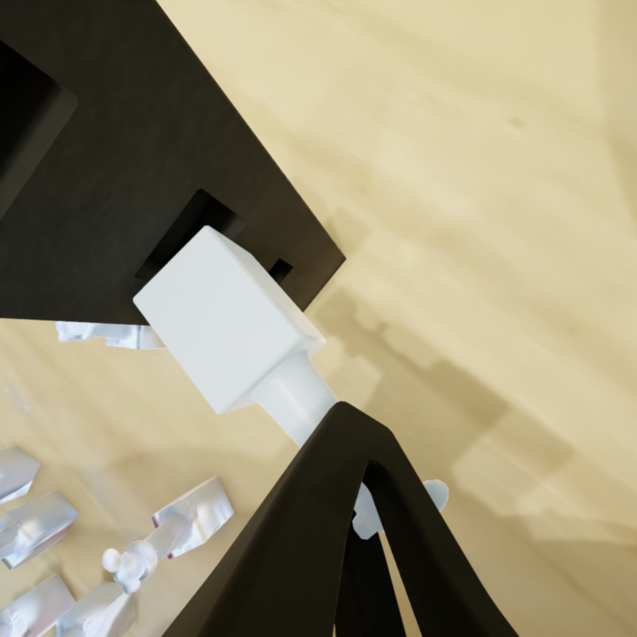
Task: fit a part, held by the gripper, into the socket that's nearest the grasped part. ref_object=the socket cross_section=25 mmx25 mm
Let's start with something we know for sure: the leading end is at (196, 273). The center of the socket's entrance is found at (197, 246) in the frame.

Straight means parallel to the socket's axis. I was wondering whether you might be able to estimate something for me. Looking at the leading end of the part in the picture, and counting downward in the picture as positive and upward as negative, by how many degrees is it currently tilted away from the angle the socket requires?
-8°
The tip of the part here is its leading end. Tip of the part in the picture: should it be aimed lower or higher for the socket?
lower
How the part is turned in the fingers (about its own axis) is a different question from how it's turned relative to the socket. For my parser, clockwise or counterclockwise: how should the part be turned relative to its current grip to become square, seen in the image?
counterclockwise
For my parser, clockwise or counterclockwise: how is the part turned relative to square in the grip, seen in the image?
clockwise
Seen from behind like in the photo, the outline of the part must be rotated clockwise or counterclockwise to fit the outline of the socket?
counterclockwise
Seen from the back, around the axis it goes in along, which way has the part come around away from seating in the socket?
Clockwise
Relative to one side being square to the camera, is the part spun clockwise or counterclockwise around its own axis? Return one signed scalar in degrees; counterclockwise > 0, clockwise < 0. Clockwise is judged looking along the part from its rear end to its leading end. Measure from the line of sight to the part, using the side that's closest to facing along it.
16
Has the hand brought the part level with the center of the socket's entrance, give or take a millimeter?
No
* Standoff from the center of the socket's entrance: 5.0 mm
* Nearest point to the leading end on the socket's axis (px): (210, 258)
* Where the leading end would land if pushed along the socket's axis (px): (183, 261)
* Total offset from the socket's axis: 5.0 mm
